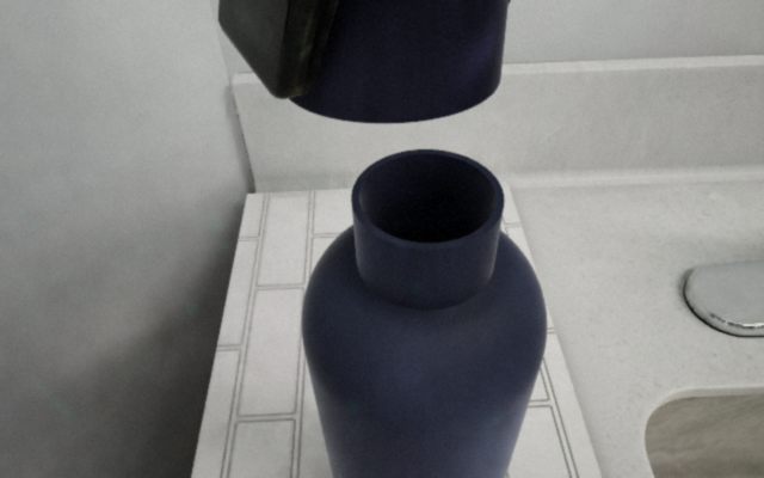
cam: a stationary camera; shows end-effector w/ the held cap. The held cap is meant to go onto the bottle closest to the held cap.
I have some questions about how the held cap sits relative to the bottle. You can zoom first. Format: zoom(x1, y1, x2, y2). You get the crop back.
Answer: zoom(230, 0, 610, 380)
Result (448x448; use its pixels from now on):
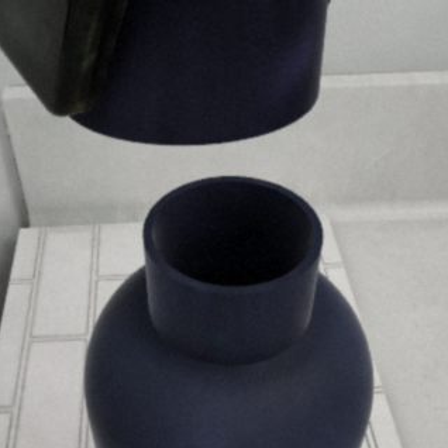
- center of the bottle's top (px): (232, 229)
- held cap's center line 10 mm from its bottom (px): (187, 32)
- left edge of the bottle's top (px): (141, 228)
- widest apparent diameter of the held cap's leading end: 259 px
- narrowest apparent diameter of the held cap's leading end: 94 px
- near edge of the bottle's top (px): (233, 294)
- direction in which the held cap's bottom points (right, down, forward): [0.03, 0.81, 0.59]
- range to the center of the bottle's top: 13.5 cm
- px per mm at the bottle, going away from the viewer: 3.2
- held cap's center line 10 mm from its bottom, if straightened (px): (187, 35)
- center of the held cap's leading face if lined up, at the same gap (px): (237, 84)
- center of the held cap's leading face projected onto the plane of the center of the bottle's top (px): (191, 239)

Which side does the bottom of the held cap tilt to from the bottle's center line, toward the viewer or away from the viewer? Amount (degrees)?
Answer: 9° toward

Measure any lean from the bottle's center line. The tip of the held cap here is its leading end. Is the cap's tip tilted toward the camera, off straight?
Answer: Yes.
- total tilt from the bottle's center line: 9°
